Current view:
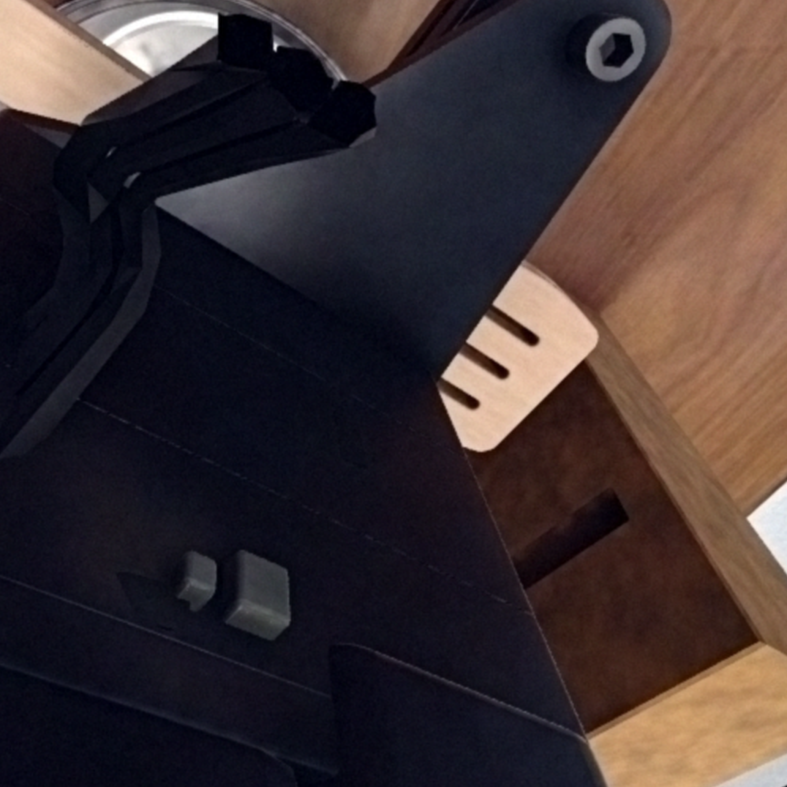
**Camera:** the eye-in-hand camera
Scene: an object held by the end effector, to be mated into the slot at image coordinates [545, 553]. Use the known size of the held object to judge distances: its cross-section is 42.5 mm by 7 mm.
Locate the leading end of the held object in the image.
(537, 389)

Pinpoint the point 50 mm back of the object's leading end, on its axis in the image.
(365, 276)

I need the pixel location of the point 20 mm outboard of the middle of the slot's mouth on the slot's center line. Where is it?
(484, 521)

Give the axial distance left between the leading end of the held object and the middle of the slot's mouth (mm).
24 mm

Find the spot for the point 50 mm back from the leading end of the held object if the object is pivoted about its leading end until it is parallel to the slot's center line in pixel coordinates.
(366, 279)

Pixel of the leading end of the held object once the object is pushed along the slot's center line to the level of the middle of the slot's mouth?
(607, 434)

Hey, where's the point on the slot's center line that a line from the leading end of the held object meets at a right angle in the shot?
(470, 514)

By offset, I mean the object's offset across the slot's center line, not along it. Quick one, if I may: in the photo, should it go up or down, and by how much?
Down, 30 mm

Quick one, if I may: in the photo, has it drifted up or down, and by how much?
Up, 30 mm

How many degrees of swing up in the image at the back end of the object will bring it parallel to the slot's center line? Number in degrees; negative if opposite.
-0.7

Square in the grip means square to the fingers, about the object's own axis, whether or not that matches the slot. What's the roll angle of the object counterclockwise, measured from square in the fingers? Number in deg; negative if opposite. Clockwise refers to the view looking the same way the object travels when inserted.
0.2

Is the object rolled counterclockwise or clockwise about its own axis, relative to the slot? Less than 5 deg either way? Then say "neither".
Counterclockwise

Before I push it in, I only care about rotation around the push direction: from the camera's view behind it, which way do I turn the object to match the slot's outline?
Clockwise

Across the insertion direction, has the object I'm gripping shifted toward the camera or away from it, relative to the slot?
It has shifted toward the camera.

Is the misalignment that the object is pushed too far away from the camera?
No

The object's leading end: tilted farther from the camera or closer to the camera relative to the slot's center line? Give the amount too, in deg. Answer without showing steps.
Closer, 1.5 deg

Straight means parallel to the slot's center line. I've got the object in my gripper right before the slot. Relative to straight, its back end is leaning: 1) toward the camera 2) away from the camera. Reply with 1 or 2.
2
